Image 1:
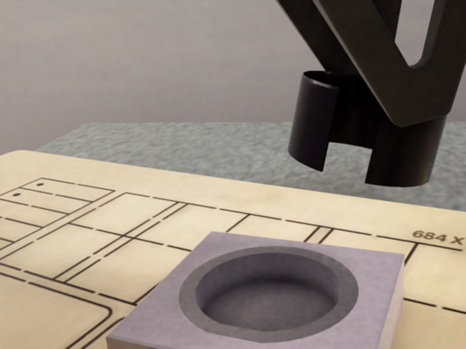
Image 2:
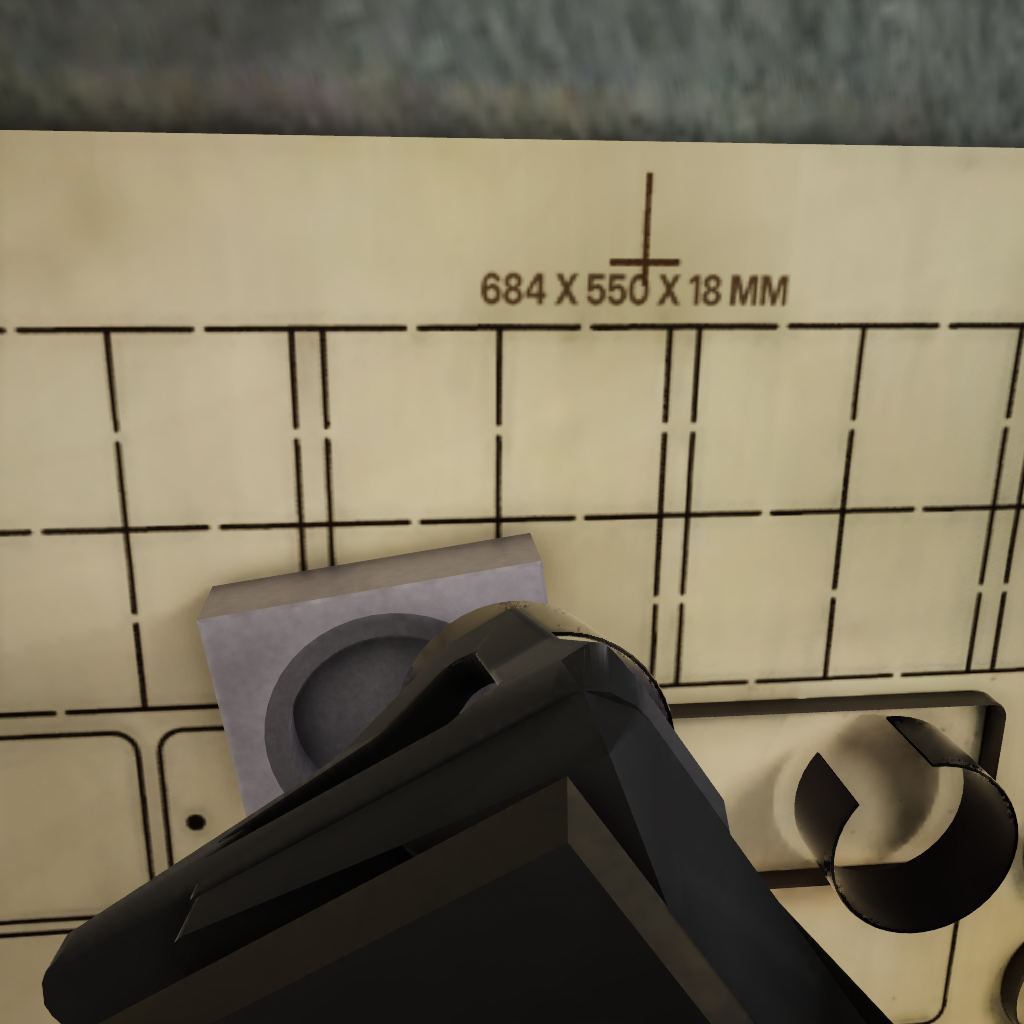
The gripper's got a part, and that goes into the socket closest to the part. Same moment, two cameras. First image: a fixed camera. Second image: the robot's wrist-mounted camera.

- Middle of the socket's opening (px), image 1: [267, 287]
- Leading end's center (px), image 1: [357, 161]
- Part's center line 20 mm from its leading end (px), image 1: [372, 98]
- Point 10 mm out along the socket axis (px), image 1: [265, 259]
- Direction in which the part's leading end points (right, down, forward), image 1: [-0.15, 0.94, 0.31]
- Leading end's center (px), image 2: [512, 716]
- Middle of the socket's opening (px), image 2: [394, 732]
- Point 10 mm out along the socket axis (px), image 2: [395, 755]
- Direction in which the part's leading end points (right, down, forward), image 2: [-0.29, -0.13, 0.95]
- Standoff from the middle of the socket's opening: 37.6 mm
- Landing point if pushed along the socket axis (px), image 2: [492, 635]
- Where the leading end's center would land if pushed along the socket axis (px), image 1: [357, 269]

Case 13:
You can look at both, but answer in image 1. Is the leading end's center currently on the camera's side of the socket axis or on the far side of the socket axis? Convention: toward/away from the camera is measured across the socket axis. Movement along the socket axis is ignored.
Far side

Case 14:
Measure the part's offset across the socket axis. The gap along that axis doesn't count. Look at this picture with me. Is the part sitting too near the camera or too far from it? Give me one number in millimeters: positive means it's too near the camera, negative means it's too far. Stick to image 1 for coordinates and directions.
-11.1 mm

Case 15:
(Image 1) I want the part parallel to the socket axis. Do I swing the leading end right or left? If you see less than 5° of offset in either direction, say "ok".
Right

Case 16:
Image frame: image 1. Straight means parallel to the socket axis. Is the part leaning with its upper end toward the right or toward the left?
Its upper end is leaning toward the right.

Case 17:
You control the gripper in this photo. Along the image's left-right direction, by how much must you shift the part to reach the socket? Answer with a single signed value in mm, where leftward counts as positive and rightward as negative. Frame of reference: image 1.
+29.2 mm

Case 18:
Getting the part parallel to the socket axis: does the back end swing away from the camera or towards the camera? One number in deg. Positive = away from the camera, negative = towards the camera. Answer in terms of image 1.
-3

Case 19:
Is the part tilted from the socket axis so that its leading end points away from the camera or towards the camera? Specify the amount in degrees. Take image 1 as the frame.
Towards, 3°

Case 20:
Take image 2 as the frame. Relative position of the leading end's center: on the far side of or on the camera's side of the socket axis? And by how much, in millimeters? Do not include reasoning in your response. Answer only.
Camera's side, 20.4 mm

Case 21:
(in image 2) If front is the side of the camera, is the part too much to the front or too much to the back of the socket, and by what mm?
Too much to the front, 20.4 mm.

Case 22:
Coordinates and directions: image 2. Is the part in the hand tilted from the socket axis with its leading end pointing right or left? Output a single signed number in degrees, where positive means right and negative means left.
-11

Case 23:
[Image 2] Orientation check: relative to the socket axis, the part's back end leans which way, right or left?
Right
